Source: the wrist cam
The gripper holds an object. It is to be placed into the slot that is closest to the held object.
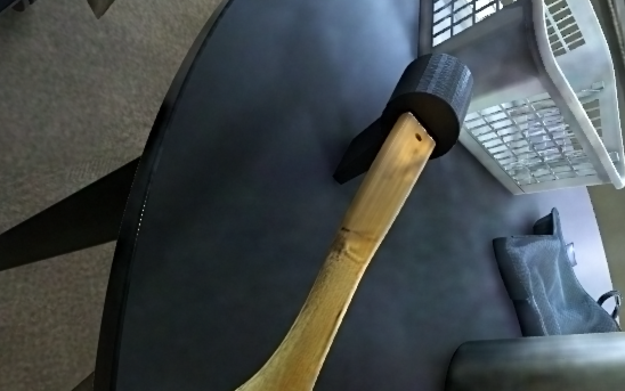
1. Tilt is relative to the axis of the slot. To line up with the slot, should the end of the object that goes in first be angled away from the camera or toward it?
toward
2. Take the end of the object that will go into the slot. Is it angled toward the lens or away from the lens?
Away from the lens
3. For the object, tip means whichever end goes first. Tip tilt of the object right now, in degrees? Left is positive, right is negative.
-2°
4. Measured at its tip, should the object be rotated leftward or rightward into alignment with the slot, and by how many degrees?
Leftward, 2°
